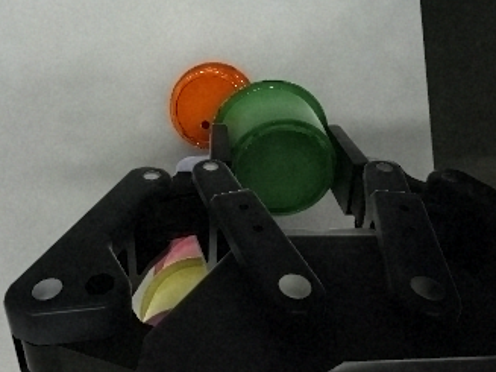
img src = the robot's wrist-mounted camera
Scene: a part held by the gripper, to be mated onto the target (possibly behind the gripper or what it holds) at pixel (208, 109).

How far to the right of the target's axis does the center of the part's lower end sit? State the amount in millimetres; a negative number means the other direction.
+29.4

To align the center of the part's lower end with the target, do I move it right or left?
Left

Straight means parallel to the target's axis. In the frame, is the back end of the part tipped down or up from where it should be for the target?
down

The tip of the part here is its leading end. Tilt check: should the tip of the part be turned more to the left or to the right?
right

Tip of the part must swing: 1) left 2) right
2

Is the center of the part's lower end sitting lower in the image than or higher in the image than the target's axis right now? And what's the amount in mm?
Lower, 11.4 mm

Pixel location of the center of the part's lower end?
[268, 134]

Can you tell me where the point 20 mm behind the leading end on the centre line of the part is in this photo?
[275, 154]

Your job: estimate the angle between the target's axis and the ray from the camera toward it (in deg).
6 degrees

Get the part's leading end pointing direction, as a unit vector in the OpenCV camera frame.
[-0.03, -0.39, 0.92]

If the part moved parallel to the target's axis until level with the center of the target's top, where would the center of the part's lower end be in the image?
[267, 132]

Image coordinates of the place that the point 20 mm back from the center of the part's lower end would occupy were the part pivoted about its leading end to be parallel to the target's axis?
[271, 140]
